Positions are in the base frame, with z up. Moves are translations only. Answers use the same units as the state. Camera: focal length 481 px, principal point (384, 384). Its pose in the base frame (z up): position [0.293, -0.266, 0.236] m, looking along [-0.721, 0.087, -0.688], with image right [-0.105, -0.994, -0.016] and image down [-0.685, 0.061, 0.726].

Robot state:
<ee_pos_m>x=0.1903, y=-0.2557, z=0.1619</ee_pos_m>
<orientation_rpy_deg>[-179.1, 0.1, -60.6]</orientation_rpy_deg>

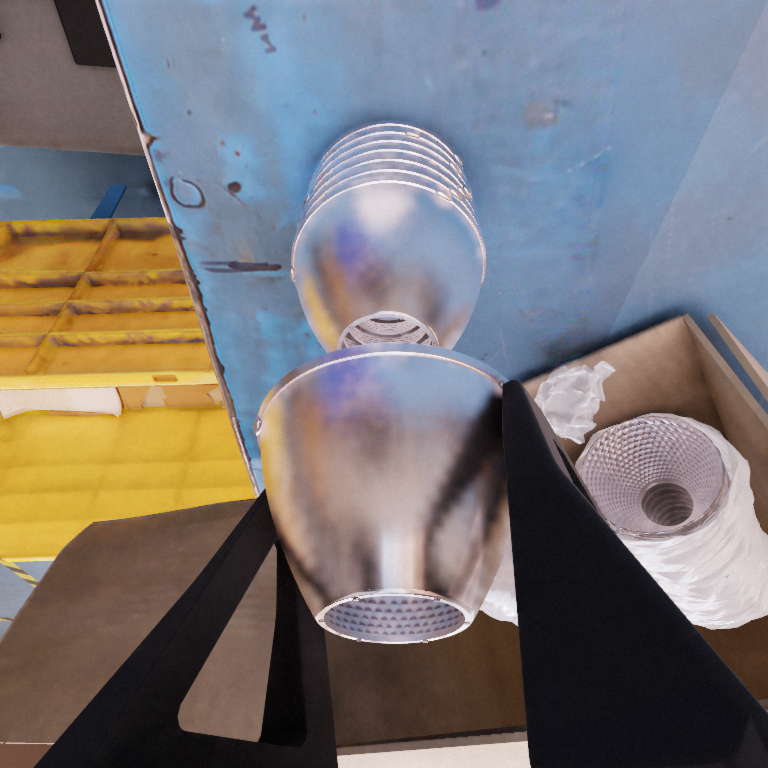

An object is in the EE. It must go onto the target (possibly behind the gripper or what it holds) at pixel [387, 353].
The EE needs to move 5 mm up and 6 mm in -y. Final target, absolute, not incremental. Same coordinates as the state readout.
x=0.1903, y=-0.2617, z=0.1669
